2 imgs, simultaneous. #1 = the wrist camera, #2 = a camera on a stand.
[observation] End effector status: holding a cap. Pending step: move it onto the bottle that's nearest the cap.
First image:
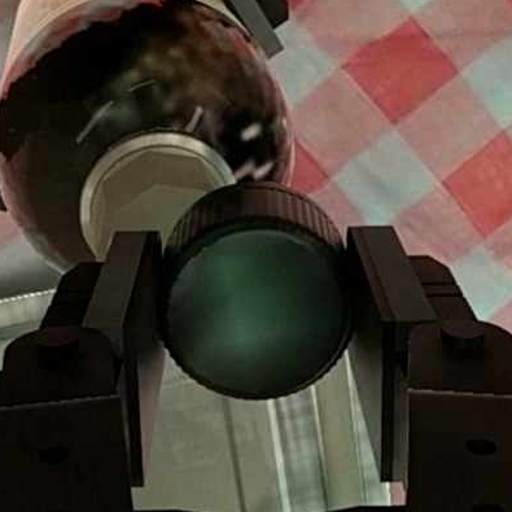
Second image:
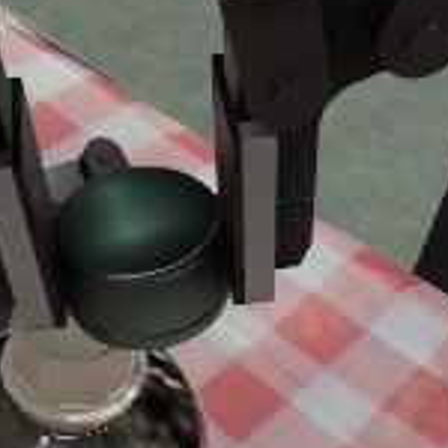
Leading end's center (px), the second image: [148, 289]
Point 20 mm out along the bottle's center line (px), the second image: [77, 237]
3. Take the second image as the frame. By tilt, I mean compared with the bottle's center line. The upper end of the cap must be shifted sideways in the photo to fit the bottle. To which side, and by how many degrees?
Right, 9.5°
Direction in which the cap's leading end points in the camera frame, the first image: [0.00, -0.27, 0.96]
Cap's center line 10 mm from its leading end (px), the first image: [256, 294]
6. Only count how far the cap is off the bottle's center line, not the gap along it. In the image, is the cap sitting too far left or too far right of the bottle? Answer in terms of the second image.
Right
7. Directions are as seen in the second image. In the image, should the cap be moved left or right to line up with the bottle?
Left
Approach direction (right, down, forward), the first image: [-0.16, -0.31, 0.94]
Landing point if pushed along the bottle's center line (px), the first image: [246, 247]
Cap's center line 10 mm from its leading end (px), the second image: [142, 249]
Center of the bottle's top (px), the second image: [76, 312]
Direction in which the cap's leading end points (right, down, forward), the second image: [0.04, 0.65, 0.76]
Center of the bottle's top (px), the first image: [169, 244]
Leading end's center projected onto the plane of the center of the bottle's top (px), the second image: [145, 318]
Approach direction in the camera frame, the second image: [-0.13, 0.62, 0.77]
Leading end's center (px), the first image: [254, 268]
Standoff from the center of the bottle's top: 8.3 mm
